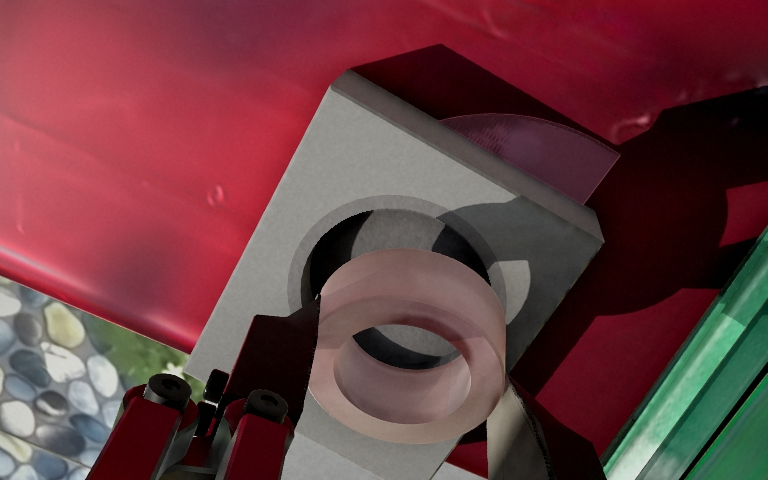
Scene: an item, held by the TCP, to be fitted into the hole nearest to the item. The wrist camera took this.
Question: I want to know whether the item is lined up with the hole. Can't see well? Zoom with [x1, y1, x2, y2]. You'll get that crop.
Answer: [260, 20, 720, 480]
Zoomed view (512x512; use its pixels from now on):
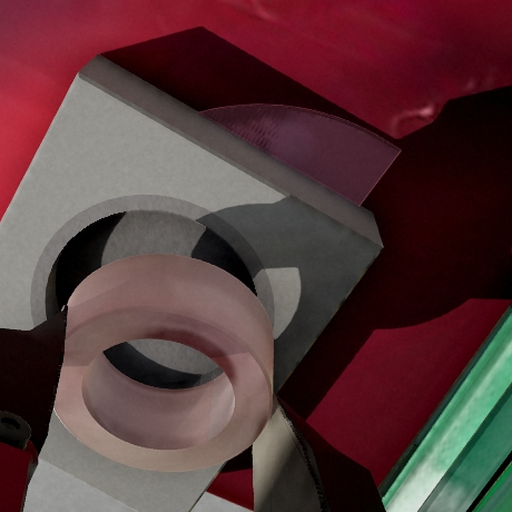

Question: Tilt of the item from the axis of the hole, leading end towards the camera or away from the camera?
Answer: towards

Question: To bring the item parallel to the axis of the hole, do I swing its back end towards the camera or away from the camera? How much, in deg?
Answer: towards, 14°

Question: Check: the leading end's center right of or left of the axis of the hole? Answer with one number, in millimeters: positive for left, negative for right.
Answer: -5

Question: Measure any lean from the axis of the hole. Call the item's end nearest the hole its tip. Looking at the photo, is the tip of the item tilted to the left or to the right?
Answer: To the left.

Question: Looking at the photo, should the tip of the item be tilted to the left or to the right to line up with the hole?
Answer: To the right.

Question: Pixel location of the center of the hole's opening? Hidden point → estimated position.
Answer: [150, 311]

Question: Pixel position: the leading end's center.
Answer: [167, 337]

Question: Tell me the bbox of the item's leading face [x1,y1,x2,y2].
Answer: [63, 251, 273, 412]

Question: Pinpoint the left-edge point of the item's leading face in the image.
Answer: [64, 313]

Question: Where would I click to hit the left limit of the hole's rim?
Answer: [46, 283]

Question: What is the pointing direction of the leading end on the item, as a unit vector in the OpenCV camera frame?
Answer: [0.13, -0.58, 0.81]

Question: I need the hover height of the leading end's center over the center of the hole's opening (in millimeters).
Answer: 11 mm

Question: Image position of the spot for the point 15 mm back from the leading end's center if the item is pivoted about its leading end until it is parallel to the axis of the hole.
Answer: [158, 374]
